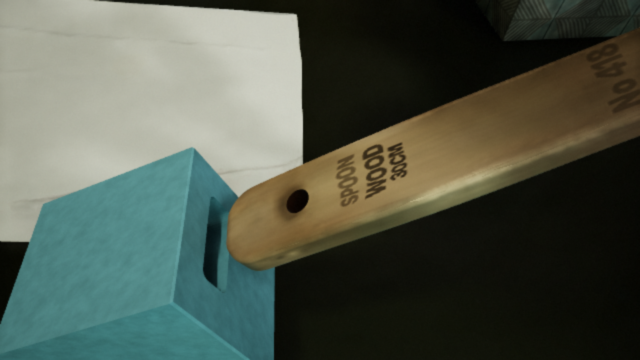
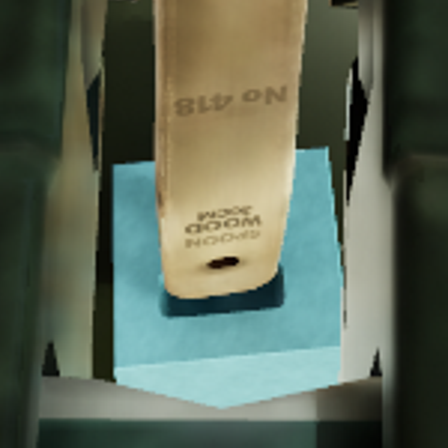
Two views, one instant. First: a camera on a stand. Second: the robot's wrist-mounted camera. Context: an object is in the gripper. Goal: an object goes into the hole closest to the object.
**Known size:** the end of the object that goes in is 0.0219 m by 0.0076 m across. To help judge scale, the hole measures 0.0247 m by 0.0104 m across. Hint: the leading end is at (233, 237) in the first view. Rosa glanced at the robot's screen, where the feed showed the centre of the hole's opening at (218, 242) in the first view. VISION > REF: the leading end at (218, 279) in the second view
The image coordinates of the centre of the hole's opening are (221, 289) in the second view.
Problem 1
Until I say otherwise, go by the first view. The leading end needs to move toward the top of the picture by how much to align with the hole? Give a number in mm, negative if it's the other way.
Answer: 0
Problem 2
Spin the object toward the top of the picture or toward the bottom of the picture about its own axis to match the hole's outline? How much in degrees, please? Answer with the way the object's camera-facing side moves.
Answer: Up, 4°
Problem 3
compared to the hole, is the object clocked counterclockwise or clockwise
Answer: counterclockwise
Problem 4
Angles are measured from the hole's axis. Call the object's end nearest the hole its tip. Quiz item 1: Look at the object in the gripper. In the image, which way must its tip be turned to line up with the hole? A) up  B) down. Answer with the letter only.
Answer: A
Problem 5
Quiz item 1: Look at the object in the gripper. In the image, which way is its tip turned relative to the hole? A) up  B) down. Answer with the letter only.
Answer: B
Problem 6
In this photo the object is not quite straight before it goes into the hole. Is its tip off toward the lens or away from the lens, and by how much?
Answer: Away from the lens, 8°
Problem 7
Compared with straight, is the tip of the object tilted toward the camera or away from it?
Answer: The tip is tilted 8° away from the camera.
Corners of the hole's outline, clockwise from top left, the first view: (210, 193), (231, 215), (225, 296), (201, 275)
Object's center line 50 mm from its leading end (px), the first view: (418, 164)
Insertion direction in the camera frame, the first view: [-0.91, 0.31, 0.28]
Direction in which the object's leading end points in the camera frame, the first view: [-0.85, 0.35, 0.40]
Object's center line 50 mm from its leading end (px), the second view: (222, 185)
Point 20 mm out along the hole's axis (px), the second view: (217, 243)
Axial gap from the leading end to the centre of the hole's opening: 4 mm
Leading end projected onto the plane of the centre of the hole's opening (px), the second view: (219, 288)
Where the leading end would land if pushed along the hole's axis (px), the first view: (218, 242)
